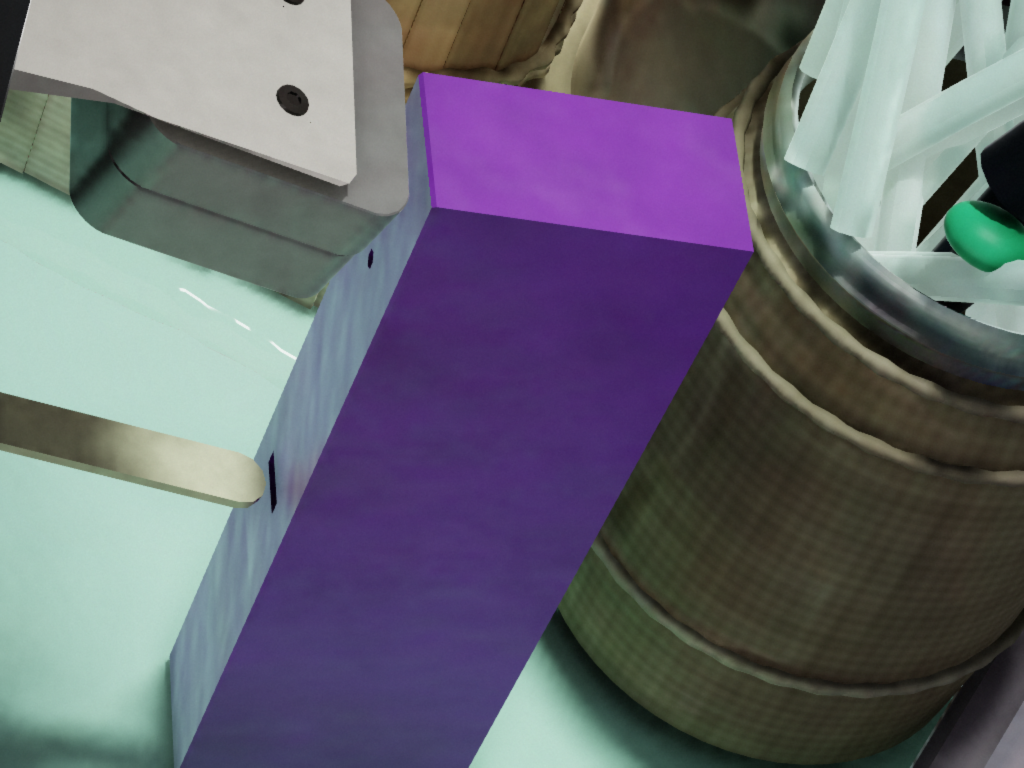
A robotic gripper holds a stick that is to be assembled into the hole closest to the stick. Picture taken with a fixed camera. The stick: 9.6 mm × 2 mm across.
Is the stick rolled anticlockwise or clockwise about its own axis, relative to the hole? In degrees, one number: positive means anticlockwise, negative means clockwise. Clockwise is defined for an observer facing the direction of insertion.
-5
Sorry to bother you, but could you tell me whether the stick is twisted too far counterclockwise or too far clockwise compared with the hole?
Clockwise
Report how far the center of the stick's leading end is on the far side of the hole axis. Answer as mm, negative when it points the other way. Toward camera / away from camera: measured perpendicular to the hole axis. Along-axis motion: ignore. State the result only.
-3.2
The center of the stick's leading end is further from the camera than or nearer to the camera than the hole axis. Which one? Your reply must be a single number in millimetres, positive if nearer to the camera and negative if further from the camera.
+3.2
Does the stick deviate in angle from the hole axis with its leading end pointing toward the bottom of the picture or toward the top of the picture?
Down
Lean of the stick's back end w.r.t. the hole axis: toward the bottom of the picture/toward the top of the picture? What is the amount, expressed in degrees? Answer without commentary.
Up, 7°
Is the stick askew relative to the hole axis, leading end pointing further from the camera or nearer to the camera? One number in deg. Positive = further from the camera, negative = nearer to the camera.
+8
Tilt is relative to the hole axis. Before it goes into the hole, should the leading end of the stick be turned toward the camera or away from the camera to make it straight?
toward
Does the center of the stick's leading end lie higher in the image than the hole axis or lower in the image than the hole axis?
Lower
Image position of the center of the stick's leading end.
(263, 486)
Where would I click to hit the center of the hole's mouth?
(272, 482)
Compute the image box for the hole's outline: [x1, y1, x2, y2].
[268, 450, 276, 514]
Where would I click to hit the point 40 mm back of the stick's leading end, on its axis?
(36, 430)
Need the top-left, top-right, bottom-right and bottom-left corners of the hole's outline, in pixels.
(273, 450), (276, 503), (271, 514), (268, 462)
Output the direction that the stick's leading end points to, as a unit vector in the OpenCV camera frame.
[0.88, 0.24, 0.41]
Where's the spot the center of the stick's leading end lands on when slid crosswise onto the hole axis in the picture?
(259, 481)
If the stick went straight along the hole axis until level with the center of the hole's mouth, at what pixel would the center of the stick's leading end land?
(276, 488)
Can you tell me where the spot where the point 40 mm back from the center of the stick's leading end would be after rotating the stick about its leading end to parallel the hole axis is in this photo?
(23, 458)
